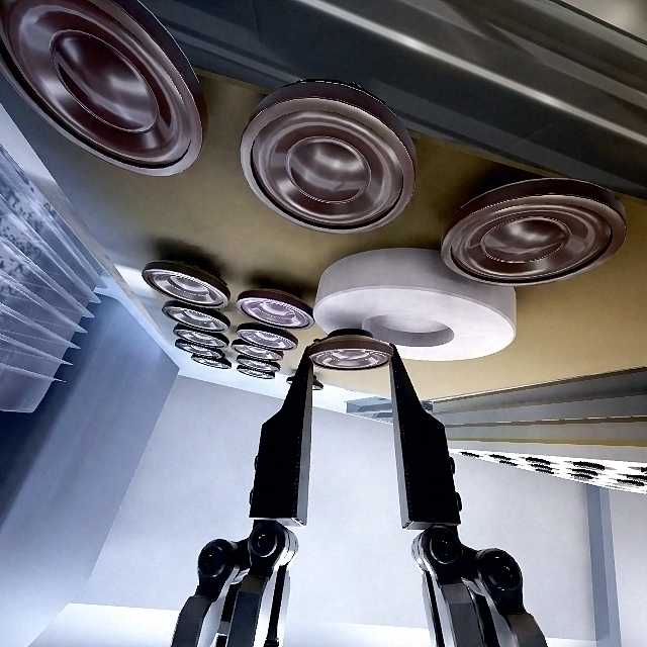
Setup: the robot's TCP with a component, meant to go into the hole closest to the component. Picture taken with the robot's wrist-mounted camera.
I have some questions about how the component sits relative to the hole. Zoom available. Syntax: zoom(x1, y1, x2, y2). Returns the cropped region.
zoom(140, 170, 490, 520)
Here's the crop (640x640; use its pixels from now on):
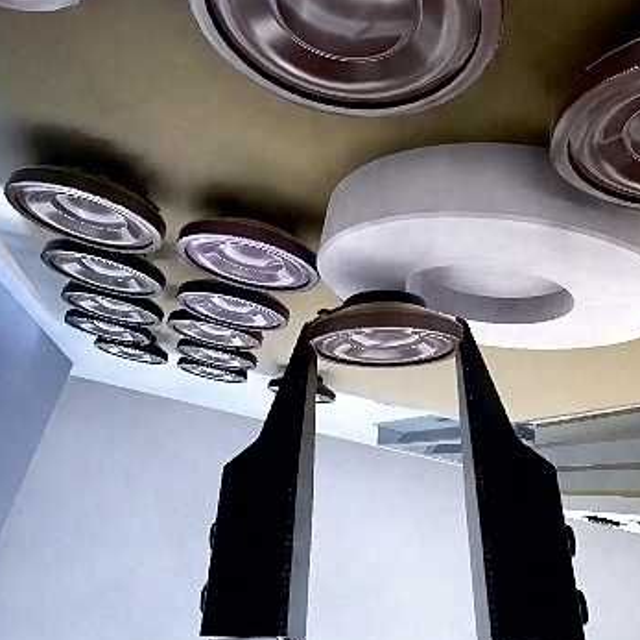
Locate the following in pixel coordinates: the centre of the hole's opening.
(486, 297)
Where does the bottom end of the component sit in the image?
(384, 302)
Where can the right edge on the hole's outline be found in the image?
(572, 309)
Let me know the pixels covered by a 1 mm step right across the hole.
5.1
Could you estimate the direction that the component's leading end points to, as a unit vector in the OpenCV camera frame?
[0.01, -0.93, 0.36]
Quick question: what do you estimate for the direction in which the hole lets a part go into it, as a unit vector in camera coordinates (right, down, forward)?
[0.19, -0.92, 0.33]
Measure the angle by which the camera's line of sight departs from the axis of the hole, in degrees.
70 degrees
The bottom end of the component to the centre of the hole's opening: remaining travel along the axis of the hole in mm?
2.0 mm
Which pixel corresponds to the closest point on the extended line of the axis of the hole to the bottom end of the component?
(485, 306)
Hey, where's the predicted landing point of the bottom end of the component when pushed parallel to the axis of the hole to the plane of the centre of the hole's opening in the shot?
(385, 293)
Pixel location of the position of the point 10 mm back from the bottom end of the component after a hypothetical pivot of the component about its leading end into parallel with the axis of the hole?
(376, 347)
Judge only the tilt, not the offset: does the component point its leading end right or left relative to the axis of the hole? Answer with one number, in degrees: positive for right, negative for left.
-10
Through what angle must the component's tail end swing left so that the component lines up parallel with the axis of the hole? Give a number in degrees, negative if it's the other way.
10
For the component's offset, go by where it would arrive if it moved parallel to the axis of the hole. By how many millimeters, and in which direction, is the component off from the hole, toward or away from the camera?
6.7 mm away from the camera
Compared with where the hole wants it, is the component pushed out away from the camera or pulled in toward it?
Pushed out
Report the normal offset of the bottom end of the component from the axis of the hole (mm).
21.7 mm
